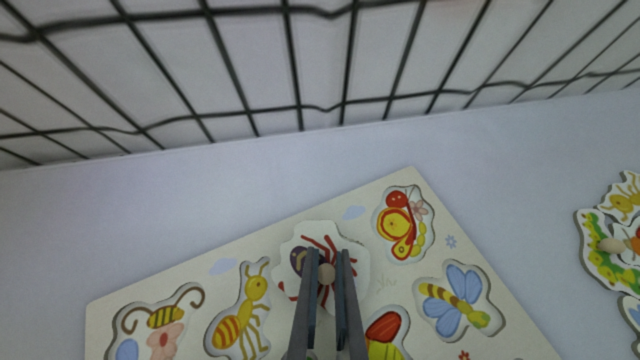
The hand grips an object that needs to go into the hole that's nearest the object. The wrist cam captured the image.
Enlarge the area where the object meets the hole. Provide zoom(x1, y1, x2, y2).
zoom(260, 190, 430, 360)
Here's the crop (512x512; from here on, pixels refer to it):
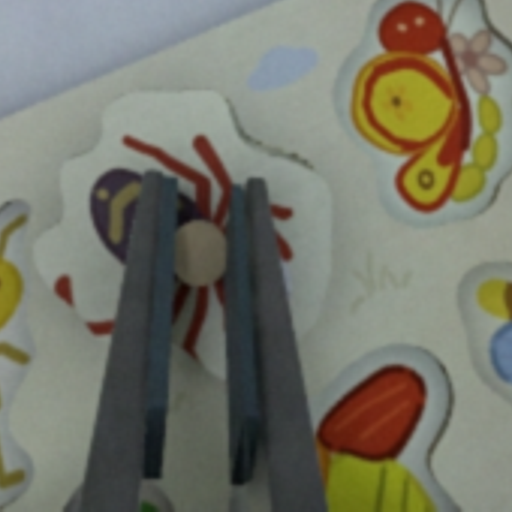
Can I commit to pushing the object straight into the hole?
Not yet. Swing the object's rear end 20° toward the top of the picture, pivoting on its leading end. Shift the object 5 mm to the right and 7 mm toward the top of the picture. Then slide it straight in.
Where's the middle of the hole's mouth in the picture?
x=204, y=208
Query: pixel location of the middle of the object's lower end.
x=185, y=231
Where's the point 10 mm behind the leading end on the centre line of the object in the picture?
x=186, y=246
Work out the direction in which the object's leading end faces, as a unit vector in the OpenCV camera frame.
[-0.01, 0.09, 1.00]
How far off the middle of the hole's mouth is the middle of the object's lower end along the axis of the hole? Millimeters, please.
Can't tell exactly when looking along the axis: about 20 to 39 mm. A side view would settle it.
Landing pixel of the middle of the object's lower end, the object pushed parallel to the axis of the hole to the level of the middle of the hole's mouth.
x=187, y=238
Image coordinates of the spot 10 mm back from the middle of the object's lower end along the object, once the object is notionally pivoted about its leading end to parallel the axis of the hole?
x=185, y=228
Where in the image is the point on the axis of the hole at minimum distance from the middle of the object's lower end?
x=205, y=196
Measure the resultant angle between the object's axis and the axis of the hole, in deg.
21°
